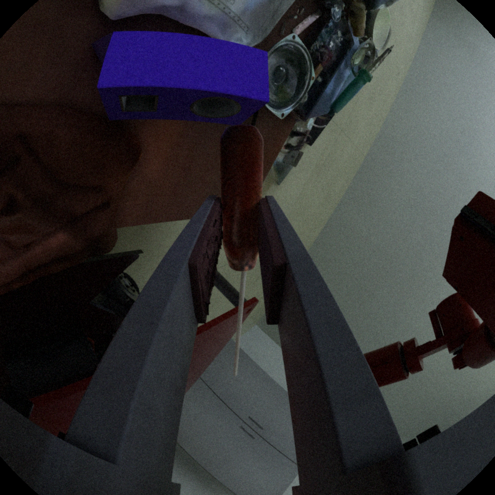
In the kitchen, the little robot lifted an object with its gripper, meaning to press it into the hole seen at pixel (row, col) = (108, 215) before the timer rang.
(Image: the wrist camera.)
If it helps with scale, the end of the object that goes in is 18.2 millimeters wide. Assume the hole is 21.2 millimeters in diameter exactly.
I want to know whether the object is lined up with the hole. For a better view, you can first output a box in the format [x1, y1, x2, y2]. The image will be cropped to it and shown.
[110, 40, 360, 290]
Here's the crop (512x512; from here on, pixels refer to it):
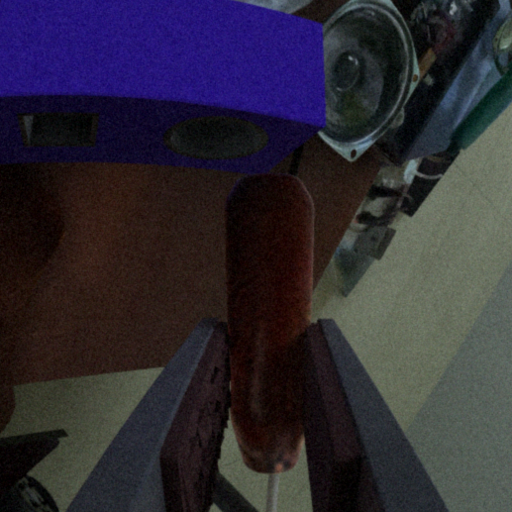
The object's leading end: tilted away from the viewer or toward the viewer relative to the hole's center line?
toward
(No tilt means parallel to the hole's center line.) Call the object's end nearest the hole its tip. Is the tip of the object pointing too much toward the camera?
Yes
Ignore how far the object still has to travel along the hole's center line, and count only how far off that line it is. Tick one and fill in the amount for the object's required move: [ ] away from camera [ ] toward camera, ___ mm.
Away from camera, 14.8 mm
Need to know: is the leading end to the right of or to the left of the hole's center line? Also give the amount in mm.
right, 11.9 mm
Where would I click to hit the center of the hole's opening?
[215, 140]
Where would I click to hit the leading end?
[269, 176]
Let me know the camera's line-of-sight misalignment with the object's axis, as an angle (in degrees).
80°
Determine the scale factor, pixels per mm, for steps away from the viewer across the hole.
1.7
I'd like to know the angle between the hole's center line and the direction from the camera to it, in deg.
64°
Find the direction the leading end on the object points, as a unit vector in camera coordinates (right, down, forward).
[0.02, -0.93, -0.36]
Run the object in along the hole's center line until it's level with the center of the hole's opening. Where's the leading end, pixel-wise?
[270, 111]
